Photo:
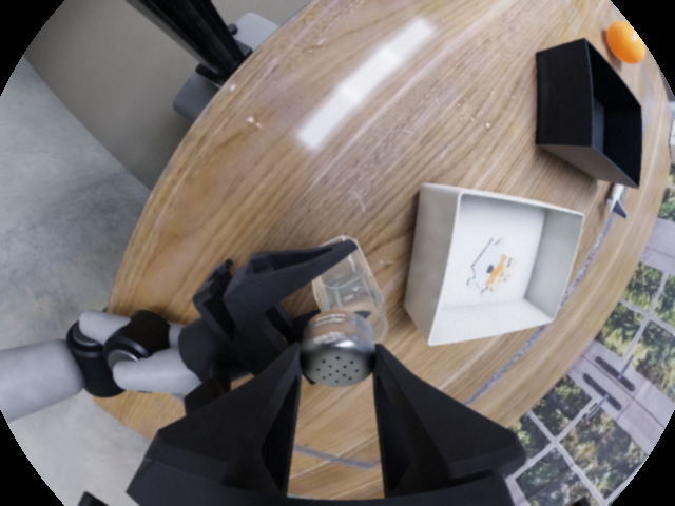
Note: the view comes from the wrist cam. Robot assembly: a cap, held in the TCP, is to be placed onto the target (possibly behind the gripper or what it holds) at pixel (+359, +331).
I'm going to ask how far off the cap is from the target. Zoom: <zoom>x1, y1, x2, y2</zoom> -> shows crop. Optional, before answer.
<zoom>220, 230, 410, 420</zoom>
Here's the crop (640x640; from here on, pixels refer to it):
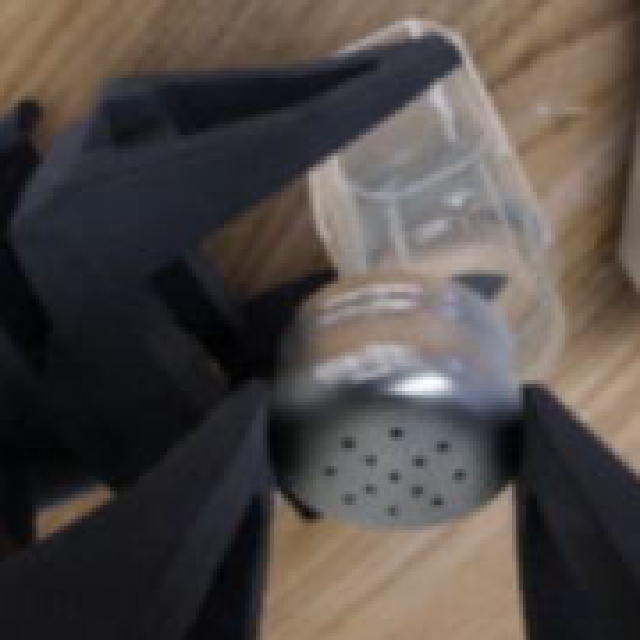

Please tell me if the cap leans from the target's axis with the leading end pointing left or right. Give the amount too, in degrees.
Right, 8°

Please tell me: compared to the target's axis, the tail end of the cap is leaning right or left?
Left

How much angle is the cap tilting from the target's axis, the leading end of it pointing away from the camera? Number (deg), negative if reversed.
-5

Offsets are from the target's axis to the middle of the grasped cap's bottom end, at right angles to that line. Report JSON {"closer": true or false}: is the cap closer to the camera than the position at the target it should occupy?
{"closer": true}

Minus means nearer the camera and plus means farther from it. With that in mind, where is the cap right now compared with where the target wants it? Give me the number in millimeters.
-4.2 mm
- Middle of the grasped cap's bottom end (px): (397, 360)
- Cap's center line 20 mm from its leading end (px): (395, 469)
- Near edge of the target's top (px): (452, 259)
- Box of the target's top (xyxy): [371, 258, 565, 415]
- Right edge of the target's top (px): (566, 317)
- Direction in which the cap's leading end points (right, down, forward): [0.01, -0.43, 0.90]
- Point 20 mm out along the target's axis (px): (496, 430)
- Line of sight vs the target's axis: 38°
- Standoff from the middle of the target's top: 5.6 mm
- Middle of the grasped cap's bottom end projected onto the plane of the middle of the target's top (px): (392, 337)
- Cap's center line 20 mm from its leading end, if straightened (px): (414, 457)
